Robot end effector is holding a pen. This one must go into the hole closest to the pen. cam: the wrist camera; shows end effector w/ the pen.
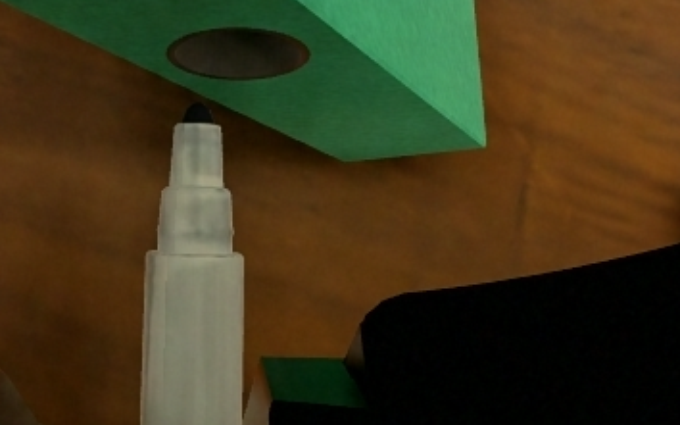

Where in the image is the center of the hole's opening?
x=237, y=56

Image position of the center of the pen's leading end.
x=198, y=102

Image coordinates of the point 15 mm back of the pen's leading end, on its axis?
x=194, y=252

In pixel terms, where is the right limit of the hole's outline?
x=300, y=57

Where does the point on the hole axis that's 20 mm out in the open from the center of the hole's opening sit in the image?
x=233, y=262

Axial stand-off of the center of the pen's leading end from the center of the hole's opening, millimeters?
4 mm

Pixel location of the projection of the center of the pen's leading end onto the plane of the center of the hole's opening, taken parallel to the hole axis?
x=199, y=67

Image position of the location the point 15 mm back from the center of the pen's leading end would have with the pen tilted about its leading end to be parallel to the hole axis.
x=192, y=252

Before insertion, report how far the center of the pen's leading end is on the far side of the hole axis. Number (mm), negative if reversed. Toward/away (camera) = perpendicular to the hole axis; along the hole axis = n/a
3

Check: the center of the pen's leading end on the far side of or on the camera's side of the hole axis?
Far side

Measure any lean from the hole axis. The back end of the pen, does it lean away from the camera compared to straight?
Yes

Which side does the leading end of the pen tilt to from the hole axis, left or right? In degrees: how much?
0°
